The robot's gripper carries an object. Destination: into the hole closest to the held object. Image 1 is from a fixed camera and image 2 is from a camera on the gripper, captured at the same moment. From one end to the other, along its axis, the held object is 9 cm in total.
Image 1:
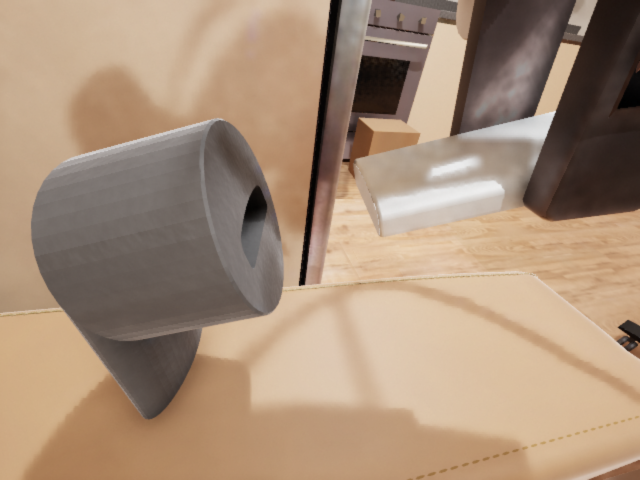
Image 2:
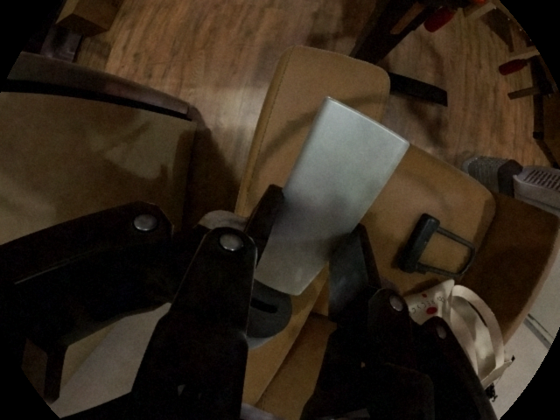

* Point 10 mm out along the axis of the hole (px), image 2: (260, 293)
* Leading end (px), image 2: (274, 281)
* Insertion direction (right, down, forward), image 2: [-0.38, 0.73, 0.58]
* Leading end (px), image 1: (363, 190)
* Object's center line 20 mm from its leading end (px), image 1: (440, 172)
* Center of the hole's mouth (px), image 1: (255, 218)

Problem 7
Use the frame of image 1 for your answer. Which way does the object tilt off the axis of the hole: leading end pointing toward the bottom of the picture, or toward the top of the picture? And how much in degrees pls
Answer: 0.0°

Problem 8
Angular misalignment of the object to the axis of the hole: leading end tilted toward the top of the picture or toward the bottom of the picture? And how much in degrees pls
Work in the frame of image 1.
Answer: 0.0°
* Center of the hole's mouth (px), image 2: (255, 300)
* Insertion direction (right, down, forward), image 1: [-0.97, 0.21, 0.10]

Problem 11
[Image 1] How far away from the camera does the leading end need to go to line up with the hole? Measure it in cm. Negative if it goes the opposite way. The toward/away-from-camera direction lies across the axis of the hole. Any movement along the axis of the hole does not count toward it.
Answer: +0.25

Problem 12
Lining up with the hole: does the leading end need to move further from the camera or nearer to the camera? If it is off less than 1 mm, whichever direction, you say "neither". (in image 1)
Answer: Further
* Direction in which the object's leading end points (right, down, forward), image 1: [-0.97, 0.22, 0.06]
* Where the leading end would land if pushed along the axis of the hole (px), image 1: (251, 216)
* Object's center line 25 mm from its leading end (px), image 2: (292, 253)

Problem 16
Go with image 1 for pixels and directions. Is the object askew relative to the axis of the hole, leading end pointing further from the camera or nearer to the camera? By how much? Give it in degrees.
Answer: Nearer, 2.1°
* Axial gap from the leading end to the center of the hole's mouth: 3.07 cm
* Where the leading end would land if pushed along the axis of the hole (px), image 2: (257, 303)

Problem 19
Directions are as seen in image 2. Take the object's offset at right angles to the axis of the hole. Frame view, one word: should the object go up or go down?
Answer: up
